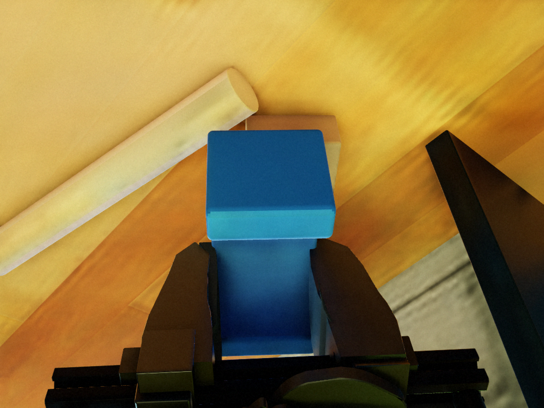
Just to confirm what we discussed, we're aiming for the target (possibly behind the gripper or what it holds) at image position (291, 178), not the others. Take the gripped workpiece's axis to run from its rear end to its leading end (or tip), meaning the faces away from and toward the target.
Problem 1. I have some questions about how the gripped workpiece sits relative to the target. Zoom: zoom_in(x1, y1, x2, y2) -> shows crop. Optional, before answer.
zoom_in(80, 20, 380, 320)
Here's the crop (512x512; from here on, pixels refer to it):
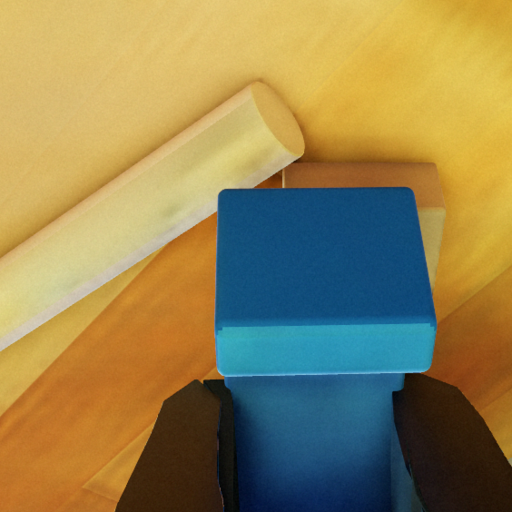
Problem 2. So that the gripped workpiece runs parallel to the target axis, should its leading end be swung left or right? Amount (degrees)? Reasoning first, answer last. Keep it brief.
Leading end at (312, 325)
20 mm back along its center line: (318, 419)
If it were straight, that would be at (318, 418)
The difference has a component of 0.9 px left
At about 6.52 px/mm, that's 0.9 / 6.52 = 0.1 mm
Its rear end leans asin(0.1 / 20) = 0° that way
So: 0 deg
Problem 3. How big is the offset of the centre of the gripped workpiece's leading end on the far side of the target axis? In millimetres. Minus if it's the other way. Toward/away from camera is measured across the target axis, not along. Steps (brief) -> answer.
Leading end at (312, 325), target at (361, 269)
Gap along the axis ≈ 23.8 mm
Pushed straight on, it lands at (305, 232)
Its miss has a component of 42.9 px toward the camera
Scale that way ≈ 4.03 px/mm
Offset = 42.9 / 4.03 = 10.6 mm
So: -10.6
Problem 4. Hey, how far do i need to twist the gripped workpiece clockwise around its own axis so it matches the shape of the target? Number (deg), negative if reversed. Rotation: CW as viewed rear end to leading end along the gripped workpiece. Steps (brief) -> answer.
Across its leading end, its midline runs from (224, 327) to (398, 323)
Matched to the target, that would run from (224, 327) to (398, 323)
So it's rolled about 0°
So: 0
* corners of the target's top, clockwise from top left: (283, 209), (446, 206), (430, 323), (284, 327)
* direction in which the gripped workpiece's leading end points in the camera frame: [-0.06, -0.71, 0.70]
